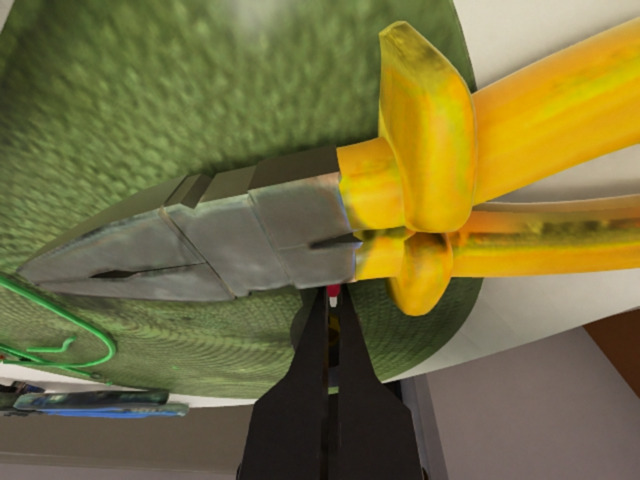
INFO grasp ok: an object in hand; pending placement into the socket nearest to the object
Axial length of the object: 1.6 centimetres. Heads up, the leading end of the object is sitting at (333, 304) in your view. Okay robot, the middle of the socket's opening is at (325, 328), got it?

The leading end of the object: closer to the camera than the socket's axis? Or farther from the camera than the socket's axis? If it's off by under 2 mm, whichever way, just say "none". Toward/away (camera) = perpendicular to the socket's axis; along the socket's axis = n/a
Farther
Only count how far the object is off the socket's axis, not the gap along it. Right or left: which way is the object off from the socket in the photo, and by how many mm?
Right, 3.5 mm
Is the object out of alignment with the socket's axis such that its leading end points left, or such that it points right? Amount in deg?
1° left
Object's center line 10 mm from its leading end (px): (332, 290)
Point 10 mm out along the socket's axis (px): (323, 313)
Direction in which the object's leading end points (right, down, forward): [0.06, 0.66, 0.75]
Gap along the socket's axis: 2.4 mm
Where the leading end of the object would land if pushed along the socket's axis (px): (333, 308)
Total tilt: 5°
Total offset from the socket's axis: 7.6 mm
